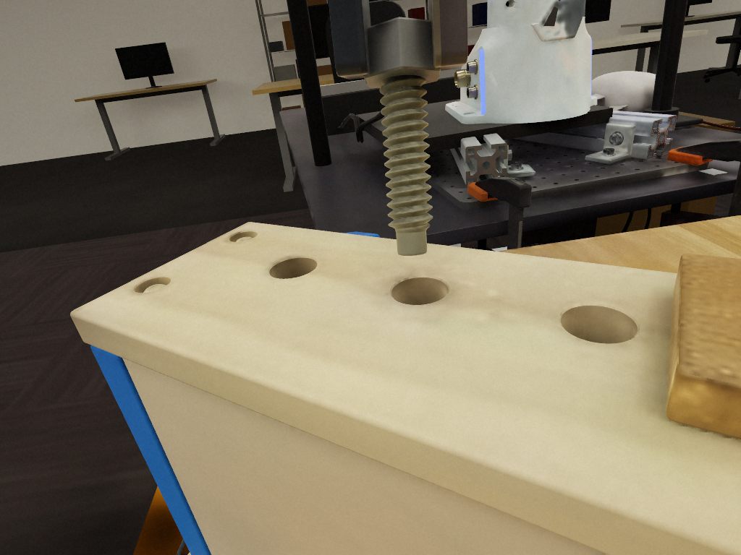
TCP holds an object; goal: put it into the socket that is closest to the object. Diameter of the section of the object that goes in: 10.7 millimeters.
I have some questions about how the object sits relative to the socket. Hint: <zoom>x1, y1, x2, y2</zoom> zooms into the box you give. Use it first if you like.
<zoom>290, 80, 570, 360</zoom>
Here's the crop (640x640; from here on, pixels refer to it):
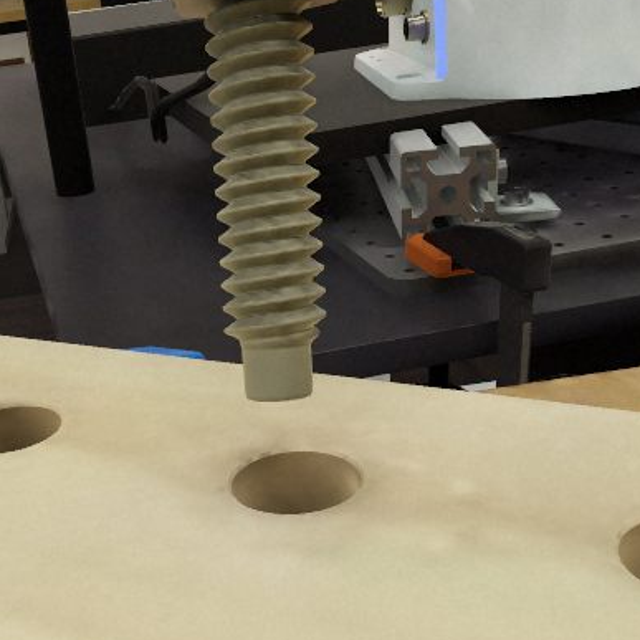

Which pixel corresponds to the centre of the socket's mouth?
[295, 479]

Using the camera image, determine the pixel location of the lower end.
[279, 397]

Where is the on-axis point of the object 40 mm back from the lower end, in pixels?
[257, 9]

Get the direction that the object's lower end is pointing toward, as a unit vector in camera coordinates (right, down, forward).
[0.07, 0.98, 0.17]

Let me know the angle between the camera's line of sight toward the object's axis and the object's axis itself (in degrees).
82.5°

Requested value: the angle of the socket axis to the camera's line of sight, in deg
60.7°

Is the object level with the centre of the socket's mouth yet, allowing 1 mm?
No

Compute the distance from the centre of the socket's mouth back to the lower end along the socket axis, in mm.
7.6 mm

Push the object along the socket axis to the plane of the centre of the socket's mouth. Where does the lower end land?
[284, 459]

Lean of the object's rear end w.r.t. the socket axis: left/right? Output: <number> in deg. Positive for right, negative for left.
1.3

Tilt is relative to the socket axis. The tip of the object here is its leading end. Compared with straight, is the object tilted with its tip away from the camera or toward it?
It's tilted with its tip toward the camera.

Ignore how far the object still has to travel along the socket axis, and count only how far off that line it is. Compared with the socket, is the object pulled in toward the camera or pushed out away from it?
Pushed out
